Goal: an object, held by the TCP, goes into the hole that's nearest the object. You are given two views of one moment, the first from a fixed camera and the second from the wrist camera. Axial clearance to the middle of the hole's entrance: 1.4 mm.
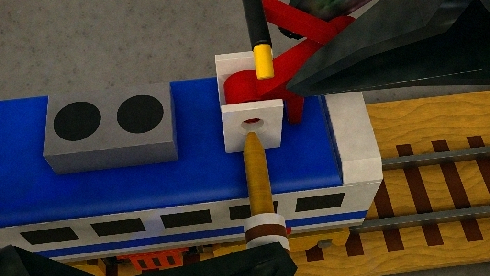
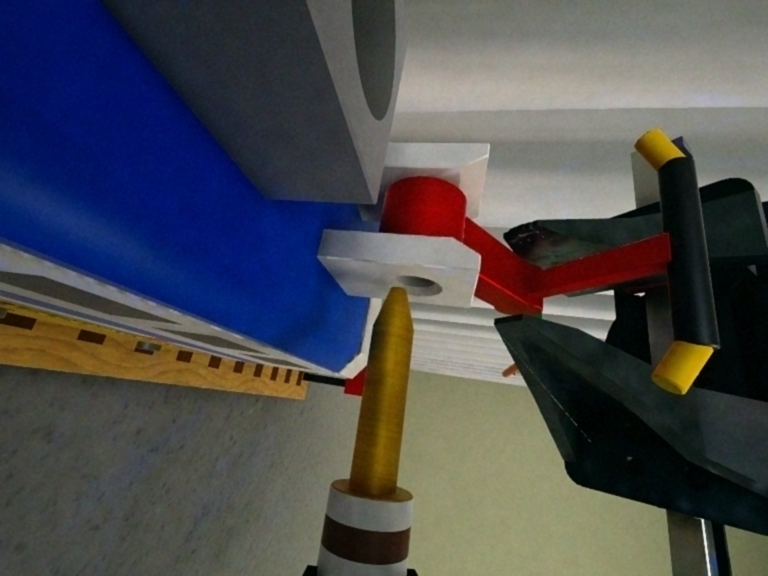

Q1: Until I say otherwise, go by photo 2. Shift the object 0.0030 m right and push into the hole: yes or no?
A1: No. Tilt the object's rear end 2.5 deg left, pivoting on its leading end. Then make that move, and push it straight in.
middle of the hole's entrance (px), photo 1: [252, 126]
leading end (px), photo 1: [251, 134]
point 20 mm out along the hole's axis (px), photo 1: [260, 174]
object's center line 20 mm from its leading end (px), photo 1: [258, 181]
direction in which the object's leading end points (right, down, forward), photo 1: [-0.11, -0.83, 0.54]
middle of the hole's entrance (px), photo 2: [414, 285]
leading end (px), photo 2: [398, 289]
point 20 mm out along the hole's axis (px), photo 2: [397, 386]
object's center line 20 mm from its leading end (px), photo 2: [384, 392]
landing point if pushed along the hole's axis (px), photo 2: [399, 282]
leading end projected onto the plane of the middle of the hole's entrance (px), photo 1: [250, 130]
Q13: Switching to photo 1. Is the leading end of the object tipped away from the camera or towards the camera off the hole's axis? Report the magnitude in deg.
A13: 2.7 deg away
